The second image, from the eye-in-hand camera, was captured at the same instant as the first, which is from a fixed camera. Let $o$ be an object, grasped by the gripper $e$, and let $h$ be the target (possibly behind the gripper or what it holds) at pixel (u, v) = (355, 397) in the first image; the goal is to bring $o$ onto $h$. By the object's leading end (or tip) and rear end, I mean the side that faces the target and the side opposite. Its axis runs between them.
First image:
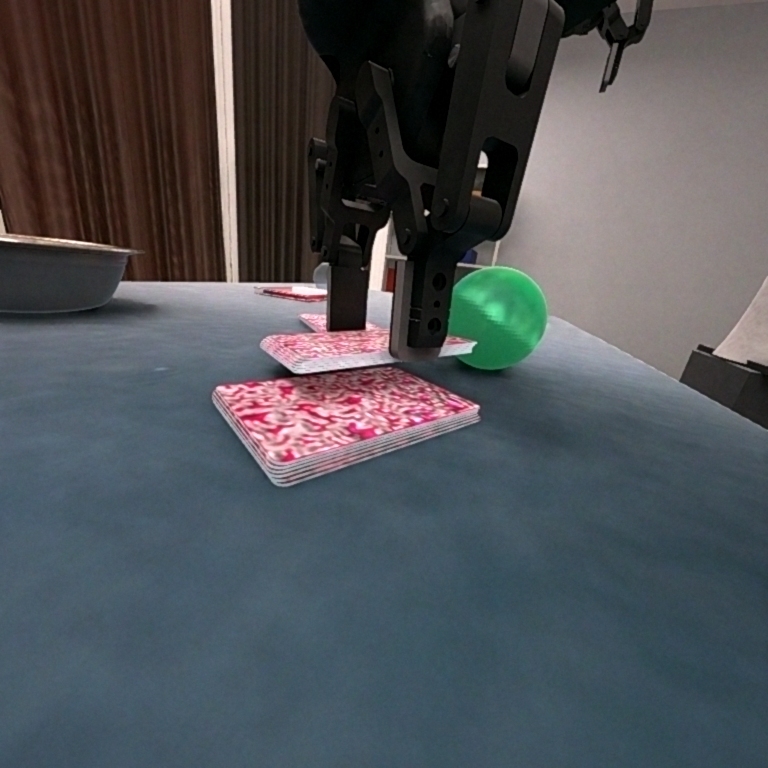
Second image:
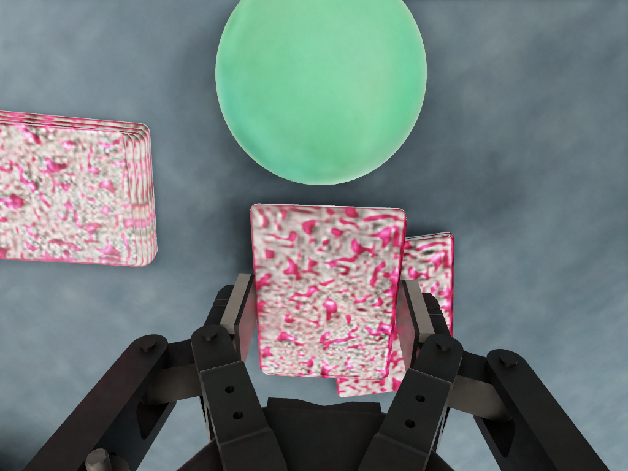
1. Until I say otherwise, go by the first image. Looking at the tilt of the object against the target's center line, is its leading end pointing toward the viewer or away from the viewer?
Toward

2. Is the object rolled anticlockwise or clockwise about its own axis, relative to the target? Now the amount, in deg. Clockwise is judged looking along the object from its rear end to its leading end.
7 degrees clockwise

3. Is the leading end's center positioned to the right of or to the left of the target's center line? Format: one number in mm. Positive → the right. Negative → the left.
2.4

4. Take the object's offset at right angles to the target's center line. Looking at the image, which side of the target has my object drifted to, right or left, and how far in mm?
Right, 2.4 mm

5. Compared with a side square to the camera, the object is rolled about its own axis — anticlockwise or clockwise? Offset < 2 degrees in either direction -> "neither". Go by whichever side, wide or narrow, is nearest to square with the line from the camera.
Anticlockwise

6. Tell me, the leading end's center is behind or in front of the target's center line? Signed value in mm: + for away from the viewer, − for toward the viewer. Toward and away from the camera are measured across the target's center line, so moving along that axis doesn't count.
37.1

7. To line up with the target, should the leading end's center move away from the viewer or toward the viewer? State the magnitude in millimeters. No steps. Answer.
37.1 mm toward

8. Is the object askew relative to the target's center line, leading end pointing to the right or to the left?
Right
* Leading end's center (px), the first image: x=365, y=349
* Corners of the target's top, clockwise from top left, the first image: x=211, y=386, x=392, y=365, x=485, y=406, x=273, y=467
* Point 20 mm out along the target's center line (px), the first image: x=360, y=347
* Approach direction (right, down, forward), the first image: [-0.12, 0.94, 0.33]
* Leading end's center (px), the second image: x=328, y=302
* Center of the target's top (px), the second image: x=390, y=324
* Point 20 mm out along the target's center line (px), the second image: x=399, y=352
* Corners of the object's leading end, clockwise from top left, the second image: x=254, y=209, x=407, y=213, x=388, y=377, x=265, y=373
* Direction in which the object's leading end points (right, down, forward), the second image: [0.05, -0.49, 0.87]
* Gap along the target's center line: 10.8 mm
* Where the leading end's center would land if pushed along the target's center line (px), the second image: x=326, y=289
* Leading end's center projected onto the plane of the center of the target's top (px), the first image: x=363, y=370

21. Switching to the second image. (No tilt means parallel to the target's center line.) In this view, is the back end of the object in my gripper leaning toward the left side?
Yes

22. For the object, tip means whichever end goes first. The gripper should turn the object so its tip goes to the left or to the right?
So the tip goes to the left.

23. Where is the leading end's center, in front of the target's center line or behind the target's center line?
In front

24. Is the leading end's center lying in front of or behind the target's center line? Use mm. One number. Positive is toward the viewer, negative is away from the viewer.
27.0

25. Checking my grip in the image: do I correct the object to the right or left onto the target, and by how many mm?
Right, 25.6 mm

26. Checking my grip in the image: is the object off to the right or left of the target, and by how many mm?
Left, 25.6 mm
